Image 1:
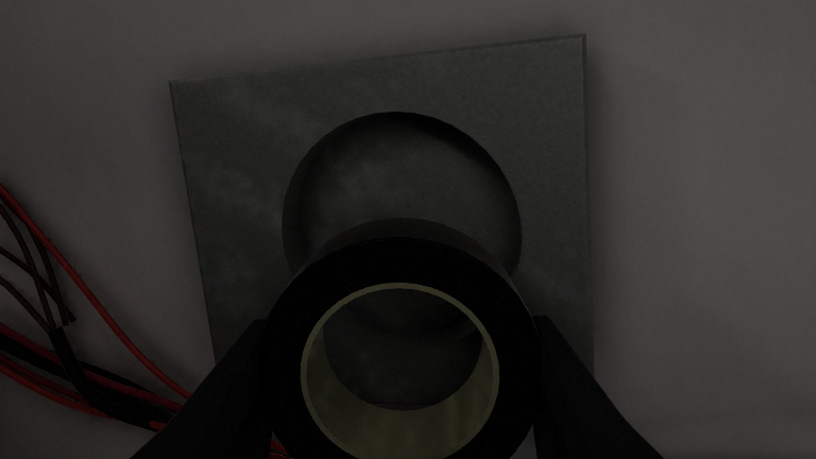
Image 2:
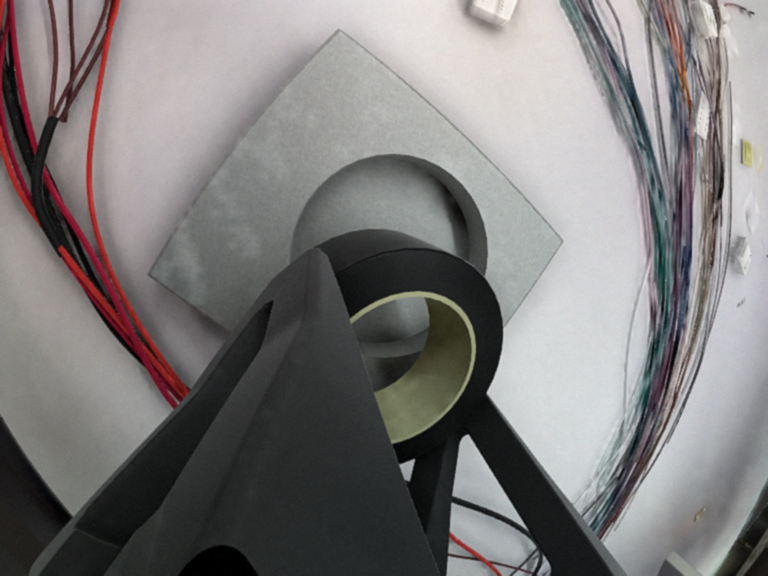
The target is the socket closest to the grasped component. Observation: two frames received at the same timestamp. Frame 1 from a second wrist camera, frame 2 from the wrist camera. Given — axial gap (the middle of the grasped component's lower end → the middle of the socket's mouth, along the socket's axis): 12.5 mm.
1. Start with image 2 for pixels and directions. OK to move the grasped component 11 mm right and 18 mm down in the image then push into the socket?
Not yet. That move goes the wrong way. Tilt the grasped component's tail end 9° left and 7° up in the image, pivoting on its leading end. Shift the grasped component 11 mm right and 18 mm up in the image. Then guide it straight in.
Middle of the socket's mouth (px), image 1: [396, 236]
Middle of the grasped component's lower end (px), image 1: [402, 337]
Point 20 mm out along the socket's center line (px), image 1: [375, 258]
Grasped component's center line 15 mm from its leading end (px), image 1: [400, 365]
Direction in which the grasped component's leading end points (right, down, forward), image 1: [0.02, -0.20, 0.98]
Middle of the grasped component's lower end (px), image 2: [367, 336]
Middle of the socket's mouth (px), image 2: [396, 259]
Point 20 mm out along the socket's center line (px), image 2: [419, 271]
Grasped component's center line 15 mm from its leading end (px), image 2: [391, 363]
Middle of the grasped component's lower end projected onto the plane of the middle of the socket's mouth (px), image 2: [358, 322]
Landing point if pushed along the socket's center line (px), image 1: [413, 318]
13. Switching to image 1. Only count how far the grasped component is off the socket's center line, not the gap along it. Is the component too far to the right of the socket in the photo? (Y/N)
Y
